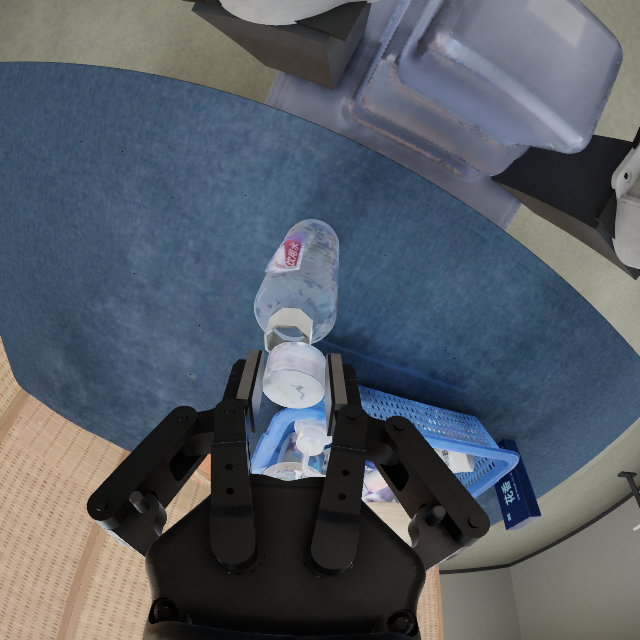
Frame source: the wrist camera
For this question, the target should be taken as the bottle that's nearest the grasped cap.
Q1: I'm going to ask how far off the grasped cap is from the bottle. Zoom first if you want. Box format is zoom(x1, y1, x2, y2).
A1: zoom(230, 300, 350, 420)
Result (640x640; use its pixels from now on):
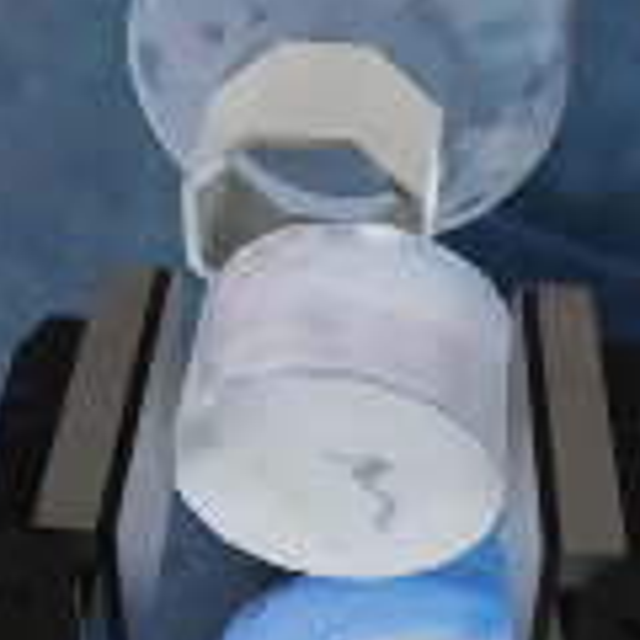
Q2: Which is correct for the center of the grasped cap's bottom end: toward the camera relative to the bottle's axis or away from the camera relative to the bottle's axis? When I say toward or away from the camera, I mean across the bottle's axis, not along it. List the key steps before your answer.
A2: Leading end at (360, 327), bottle at (301, 235)
Gap along the axis ≈ 5.0 mm
Pushed straight on, it lands at (365, 297)
Its miss has a component of 47.4 px away from the camera
Scale that way ≈ 7.2 px/mm
Offset = 47.4 / 7.2 = 6.6 mm
Answer: away
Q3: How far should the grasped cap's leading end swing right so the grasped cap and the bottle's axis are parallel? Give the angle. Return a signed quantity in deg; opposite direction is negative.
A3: 1
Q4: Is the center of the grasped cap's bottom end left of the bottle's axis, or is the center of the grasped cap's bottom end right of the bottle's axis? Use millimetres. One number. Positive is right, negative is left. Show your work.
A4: Leading end at (360, 327), bottle at (301, 235)
Gap along the axis ≈ 5.0 mm
Pushed straight on, it lands at (365, 297)
Its miss has a component of 75.6 px right
Scale that way ≈ 9.39 px/mm
Offset = 75.6 / 9.39 = 8.1 mm
Answer: 8.1
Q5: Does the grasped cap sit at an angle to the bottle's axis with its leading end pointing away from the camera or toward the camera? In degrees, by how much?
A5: toward, 6 degrees
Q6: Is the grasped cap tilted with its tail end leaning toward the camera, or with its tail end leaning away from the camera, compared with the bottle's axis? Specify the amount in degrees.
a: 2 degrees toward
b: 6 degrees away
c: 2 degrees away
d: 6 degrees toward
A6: b
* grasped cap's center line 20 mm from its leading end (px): (336, 477)
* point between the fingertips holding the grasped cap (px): (341, 391)
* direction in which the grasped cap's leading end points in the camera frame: [0.07, -0.64, 0.77]
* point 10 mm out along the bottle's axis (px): (286, 296)
